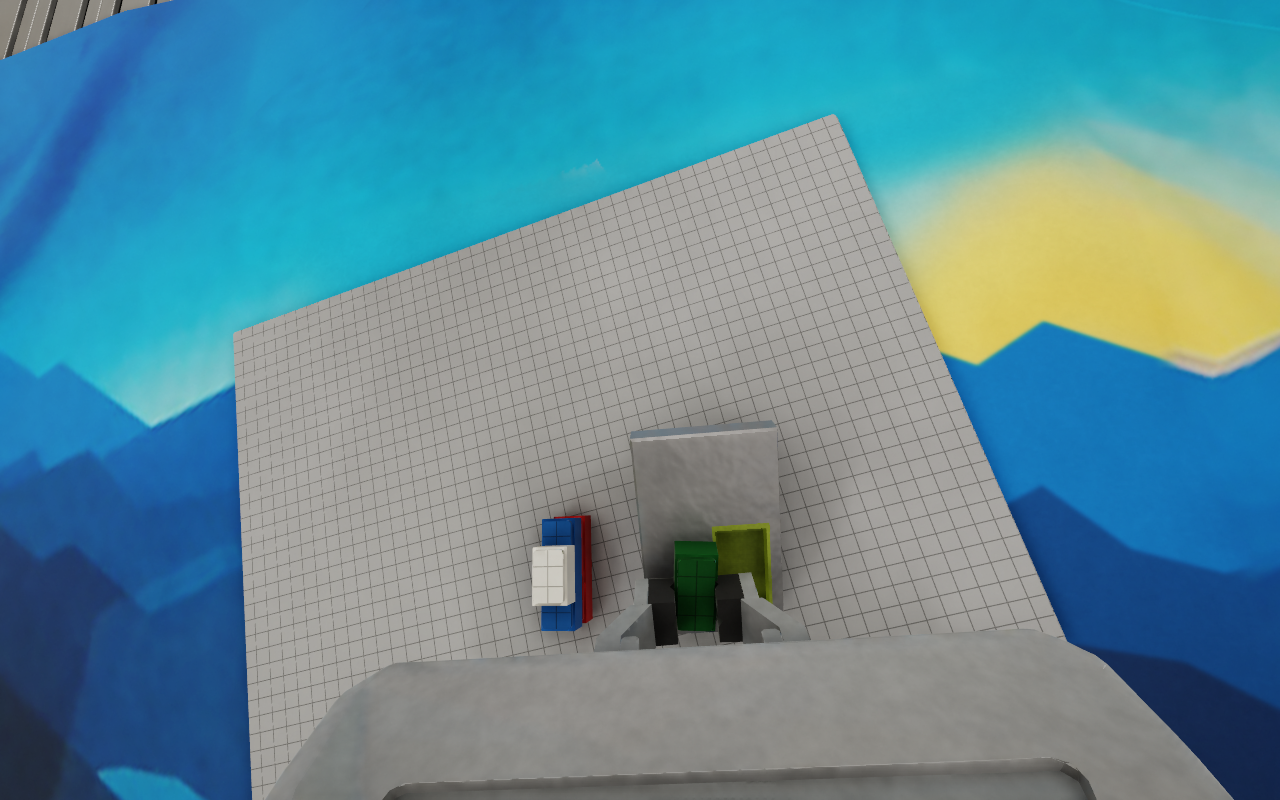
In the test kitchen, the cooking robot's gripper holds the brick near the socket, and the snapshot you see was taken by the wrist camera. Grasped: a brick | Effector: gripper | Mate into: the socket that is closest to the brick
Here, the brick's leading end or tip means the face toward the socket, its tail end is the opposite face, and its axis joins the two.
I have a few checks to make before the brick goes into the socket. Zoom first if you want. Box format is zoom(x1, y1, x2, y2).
zoom(570, 400, 830, 660)
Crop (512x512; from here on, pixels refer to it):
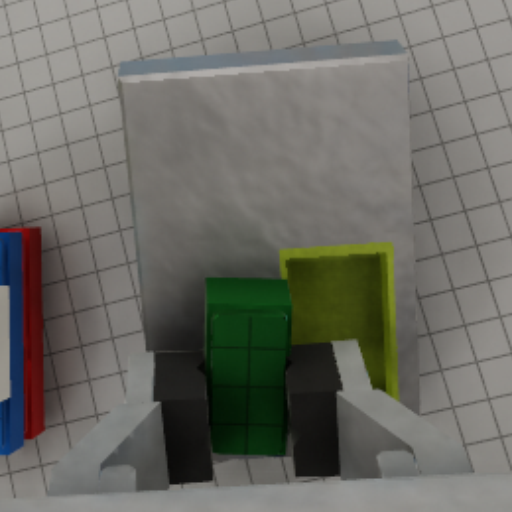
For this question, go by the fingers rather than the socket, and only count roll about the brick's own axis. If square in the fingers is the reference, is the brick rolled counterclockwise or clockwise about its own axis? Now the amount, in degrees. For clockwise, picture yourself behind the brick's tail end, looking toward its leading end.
clockwise, 6 deg
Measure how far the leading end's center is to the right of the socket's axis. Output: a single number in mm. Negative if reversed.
-19.1
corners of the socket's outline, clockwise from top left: (285, 259), (386, 252), (393, 413), (296, 418)
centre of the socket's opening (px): (340, 337)
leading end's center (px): (244, 351)
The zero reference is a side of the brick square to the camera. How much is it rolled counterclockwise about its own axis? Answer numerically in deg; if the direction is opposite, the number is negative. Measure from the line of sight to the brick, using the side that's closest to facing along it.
-7
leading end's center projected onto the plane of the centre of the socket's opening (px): (243, 347)
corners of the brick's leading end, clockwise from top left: (205, 276), (287, 278), (281, 423), (202, 421)
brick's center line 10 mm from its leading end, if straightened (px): (247, 382)
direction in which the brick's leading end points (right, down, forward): [0.04, -0.22, 0.97]
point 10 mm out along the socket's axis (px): (349, 367)
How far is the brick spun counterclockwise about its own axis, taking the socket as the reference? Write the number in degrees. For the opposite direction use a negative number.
-6
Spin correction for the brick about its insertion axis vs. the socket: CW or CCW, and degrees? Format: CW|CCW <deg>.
CCW 6
